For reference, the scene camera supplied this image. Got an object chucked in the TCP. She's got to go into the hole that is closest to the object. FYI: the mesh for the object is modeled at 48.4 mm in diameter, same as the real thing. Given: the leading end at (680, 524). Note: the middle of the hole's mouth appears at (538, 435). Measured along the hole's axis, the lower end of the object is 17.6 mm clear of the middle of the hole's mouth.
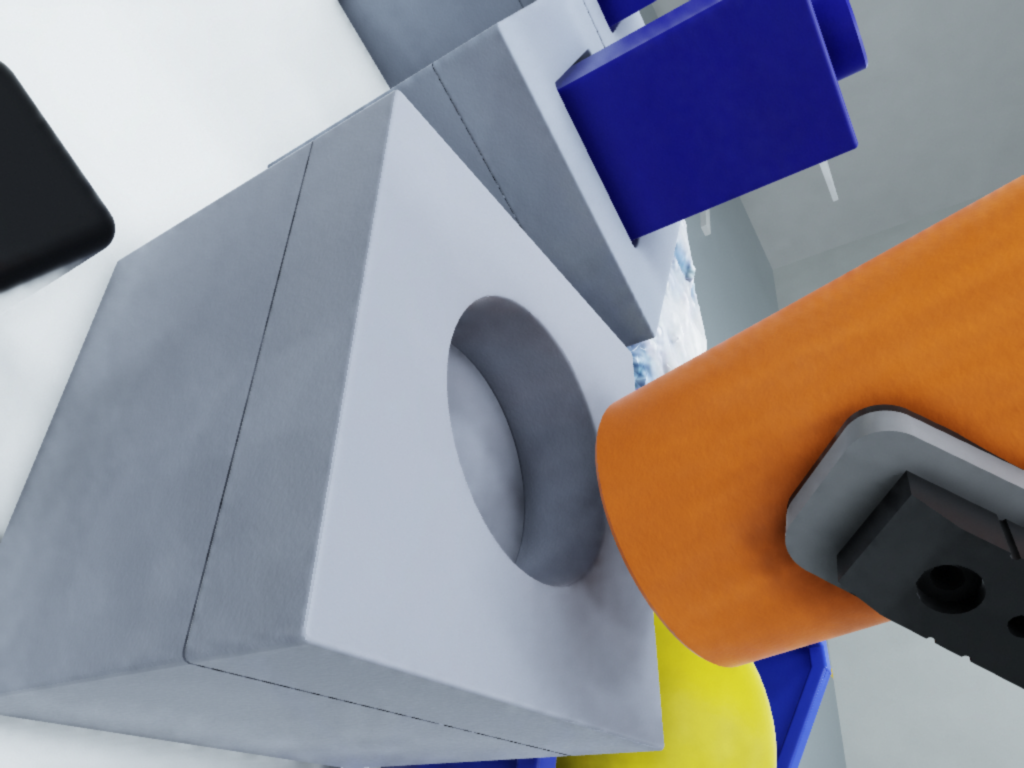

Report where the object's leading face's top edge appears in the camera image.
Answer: (622, 400)
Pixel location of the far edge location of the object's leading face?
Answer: (725, 502)
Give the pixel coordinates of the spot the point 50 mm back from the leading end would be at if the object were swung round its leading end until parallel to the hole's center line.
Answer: (1009, 456)
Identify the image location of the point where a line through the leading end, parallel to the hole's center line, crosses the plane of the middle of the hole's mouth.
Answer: (590, 543)
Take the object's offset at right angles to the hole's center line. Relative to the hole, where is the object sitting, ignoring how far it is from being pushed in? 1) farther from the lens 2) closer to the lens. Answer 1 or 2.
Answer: 1
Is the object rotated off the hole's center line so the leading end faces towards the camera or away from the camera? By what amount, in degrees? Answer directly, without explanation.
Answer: away, 5.3°
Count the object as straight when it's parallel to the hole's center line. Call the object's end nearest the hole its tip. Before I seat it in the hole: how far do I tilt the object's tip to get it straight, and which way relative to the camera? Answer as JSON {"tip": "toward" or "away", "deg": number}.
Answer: {"tip": "toward", "deg": 5.3}
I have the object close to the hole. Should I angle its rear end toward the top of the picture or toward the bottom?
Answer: Bottom
